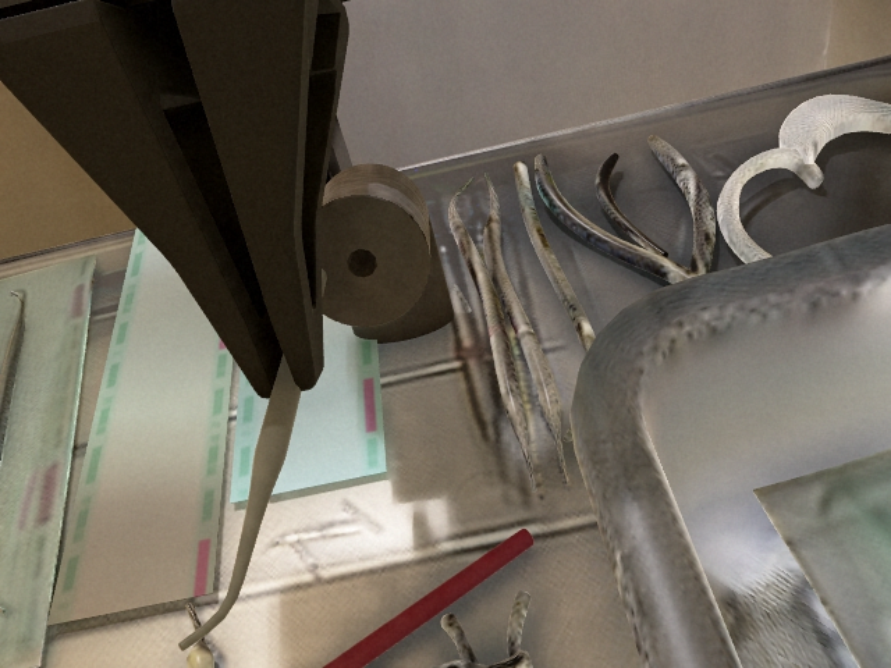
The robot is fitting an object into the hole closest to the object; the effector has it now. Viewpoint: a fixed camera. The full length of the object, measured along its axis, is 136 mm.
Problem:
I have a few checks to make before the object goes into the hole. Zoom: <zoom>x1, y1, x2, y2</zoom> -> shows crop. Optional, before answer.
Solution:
<zoom>240, 200, 410, 370</zoom>
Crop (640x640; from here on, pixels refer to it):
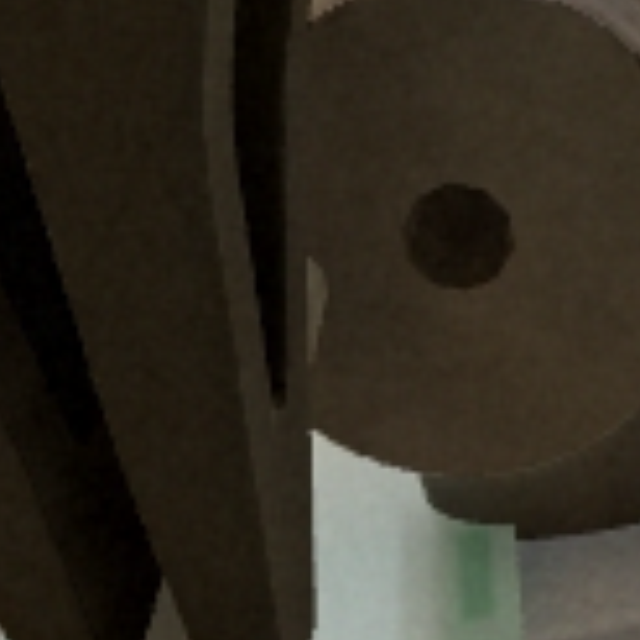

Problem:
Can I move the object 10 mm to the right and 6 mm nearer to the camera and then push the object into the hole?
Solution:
Not yet. Tilt the object's rear end 2.0 deg to the left and 2.7 deg nearer to the camera, pivoting on its leading end. Then make that move, and slide it straight in.
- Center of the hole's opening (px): (458, 237)
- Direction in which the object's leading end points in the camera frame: [-0.04, -0.40, 0.92]
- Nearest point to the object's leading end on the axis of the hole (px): (456, 244)
